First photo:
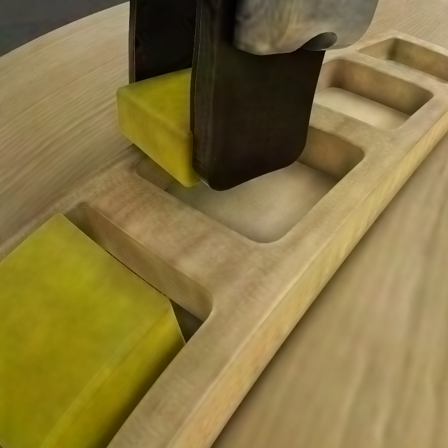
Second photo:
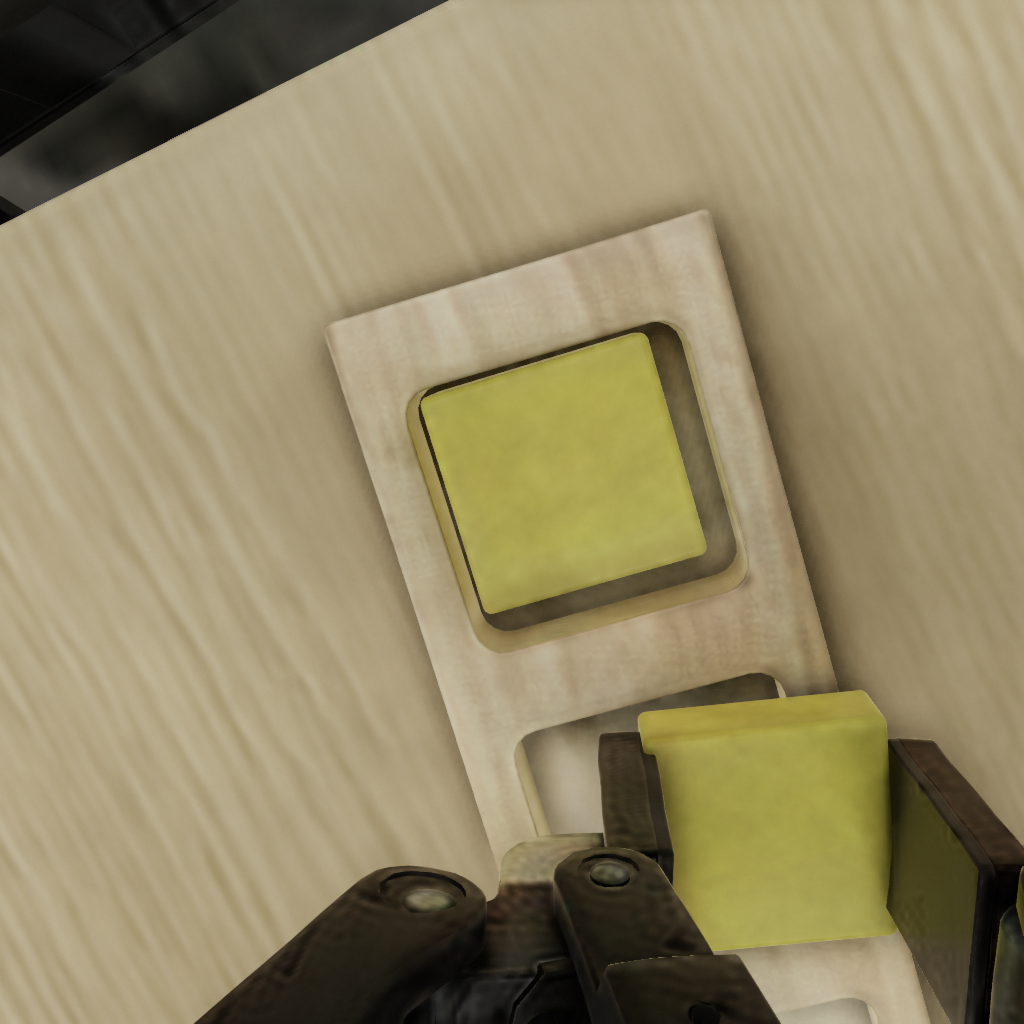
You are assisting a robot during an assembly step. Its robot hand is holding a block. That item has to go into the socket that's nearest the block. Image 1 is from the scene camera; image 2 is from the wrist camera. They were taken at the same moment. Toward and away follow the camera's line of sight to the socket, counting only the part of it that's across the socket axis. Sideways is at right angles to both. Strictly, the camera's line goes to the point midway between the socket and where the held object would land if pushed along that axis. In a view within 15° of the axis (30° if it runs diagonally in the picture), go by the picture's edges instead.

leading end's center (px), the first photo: [208, 133]
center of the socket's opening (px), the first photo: [251, 155]
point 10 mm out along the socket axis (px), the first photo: [252, 114]
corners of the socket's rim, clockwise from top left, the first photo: [126, 167], [243, 99], [371, 151], [269, 249]
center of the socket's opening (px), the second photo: [678, 828]
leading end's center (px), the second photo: [758, 803]
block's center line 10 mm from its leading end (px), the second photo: [772, 838]
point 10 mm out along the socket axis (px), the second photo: [684, 858]
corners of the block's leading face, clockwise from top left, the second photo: [636, 709], [865, 686], [877, 894], [656, 915]
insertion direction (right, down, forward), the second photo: [0.06, -0.15, 0.99]
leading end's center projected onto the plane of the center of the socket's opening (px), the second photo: [756, 798]
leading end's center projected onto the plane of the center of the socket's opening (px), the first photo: [208, 141]
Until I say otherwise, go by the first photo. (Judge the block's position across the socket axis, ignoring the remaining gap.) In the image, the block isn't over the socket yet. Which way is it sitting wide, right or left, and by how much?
Left, 9 mm
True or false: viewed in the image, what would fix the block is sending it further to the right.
True
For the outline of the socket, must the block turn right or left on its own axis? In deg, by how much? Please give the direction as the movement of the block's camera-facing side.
right, 10°
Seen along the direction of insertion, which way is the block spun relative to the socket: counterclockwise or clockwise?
It's spun clockwise.
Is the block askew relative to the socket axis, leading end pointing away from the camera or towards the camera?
towards
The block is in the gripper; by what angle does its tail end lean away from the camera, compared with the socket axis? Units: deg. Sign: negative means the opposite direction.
4
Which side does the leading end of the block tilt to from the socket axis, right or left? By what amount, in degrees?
left, 2°
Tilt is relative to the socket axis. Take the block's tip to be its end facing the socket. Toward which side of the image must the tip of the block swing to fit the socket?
Right
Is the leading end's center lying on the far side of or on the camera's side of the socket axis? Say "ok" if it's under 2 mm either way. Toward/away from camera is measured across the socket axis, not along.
far side
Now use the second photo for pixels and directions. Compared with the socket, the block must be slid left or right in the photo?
Left
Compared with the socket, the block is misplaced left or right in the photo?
Right
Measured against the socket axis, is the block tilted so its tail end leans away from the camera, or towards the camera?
away
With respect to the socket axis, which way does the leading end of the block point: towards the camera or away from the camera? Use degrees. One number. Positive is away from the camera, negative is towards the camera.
-4
